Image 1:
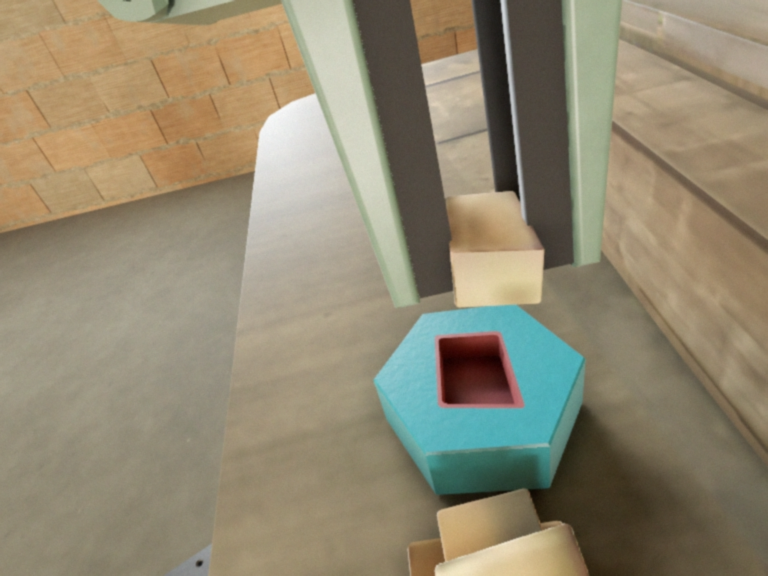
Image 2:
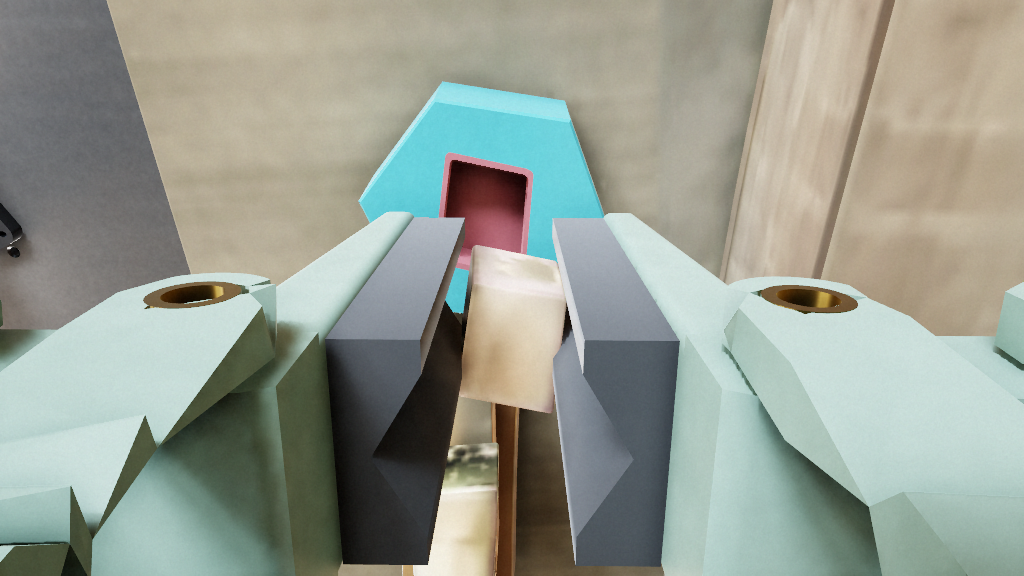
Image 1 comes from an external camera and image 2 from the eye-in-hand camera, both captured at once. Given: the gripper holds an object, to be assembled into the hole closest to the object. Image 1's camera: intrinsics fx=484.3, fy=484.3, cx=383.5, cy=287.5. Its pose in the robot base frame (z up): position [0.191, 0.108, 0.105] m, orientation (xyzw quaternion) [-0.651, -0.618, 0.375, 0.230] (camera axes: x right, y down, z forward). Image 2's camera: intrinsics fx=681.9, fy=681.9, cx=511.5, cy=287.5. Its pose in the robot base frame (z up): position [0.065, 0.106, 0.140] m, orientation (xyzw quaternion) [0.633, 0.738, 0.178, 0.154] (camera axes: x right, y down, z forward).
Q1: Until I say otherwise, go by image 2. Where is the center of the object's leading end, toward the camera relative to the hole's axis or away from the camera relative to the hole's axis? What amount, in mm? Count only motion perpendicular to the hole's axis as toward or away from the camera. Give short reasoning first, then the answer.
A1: Image 2: leading end at (511, 309), hole at (486, 220)
Image 1: leading end at (491, 274), hole at (475, 368)
Let g be the gap along the axis, d the offset away from image 2's camera, and s the offset to the right in image 2
s ≈ 5.1 mm
In image 2 it looks 13.4 mm out along the axis: 0.37 g + 0.93 d - 0.05 s = 13.4
In image 1 it looks 17.3 mm out along the axis: 0.66 g - 0.75 d + 0.07 s = 17.3
Solving: g = 29.2 mm, d = 3.1 mm
So: 3.1 mm away
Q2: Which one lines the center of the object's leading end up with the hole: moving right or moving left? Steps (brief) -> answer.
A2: Leading end at (511, 309), hole at (486, 220)
Gap along the axis ≈ 29.3 mm
Pushed straight in, it lands at (512, 236)
Its miss has a component of 26.1 px right
Scale that way ≈ 5.16 px/mm
Offset = 26.1 / 5.16 = 5.1 mm
So: Left
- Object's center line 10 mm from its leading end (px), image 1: (487, 230)
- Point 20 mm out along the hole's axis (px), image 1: (467, 305)
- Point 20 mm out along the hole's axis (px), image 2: (482, 265)
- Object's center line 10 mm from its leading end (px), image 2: (511, 342)
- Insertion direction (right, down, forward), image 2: [0.00, -0.46, 0.89]
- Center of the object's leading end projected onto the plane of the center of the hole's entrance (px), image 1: (500, 374)
